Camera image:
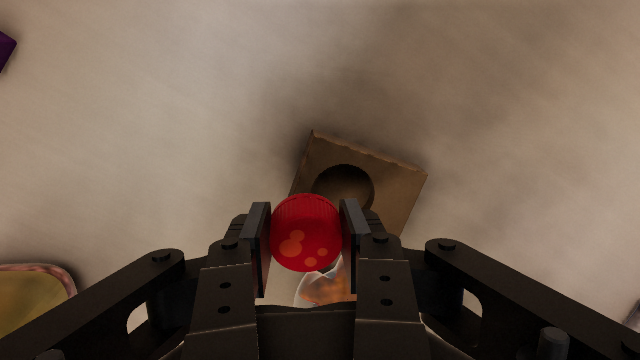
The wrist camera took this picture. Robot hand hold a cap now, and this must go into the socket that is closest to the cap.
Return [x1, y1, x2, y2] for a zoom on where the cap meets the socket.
[210, 10, 450, 250]
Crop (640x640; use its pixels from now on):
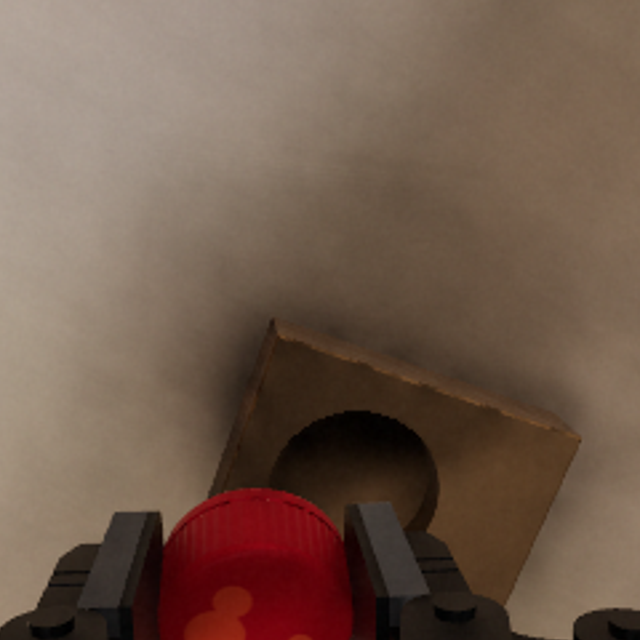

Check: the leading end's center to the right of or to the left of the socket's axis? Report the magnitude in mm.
19.5 mm left

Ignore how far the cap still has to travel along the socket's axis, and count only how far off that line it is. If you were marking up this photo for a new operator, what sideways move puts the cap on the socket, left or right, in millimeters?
Right, 19.5 mm

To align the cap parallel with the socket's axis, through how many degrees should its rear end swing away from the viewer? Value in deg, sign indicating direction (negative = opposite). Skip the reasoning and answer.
-10

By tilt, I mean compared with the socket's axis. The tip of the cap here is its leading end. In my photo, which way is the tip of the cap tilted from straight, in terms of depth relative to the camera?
Toward the camera

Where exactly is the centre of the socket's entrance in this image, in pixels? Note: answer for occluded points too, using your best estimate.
(353, 494)

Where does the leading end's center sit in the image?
(254, 566)

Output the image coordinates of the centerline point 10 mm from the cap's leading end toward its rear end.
(256, 605)

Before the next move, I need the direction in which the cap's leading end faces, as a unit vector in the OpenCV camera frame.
[-0.06, -0.49, 0.87]

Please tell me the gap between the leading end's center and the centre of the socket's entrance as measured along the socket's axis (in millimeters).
30.2

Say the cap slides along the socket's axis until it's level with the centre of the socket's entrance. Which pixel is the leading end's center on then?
(247, 498)

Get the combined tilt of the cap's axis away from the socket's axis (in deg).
11
